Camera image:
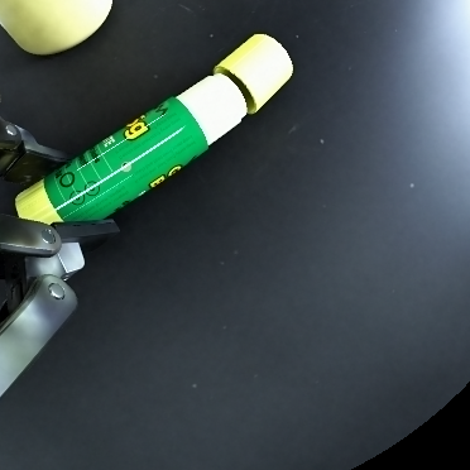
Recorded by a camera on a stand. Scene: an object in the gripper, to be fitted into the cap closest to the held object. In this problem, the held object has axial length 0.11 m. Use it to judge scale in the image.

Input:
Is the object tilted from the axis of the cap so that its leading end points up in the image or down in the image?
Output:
down
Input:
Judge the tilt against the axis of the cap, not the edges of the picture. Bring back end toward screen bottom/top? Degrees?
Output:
Toward screen bottom, 6°
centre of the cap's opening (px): (234, 90)
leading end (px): (230, 94)
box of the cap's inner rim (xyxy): [215, 68, 254, 112]
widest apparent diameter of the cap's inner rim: 56 px
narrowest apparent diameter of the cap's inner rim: 22 px
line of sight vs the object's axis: 67 deg
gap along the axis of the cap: 3.7 mm
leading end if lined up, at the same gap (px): (228, 95)
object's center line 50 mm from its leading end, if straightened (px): (150, 163)
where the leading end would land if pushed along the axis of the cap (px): (235, 90)
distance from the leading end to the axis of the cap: 1.9 mm
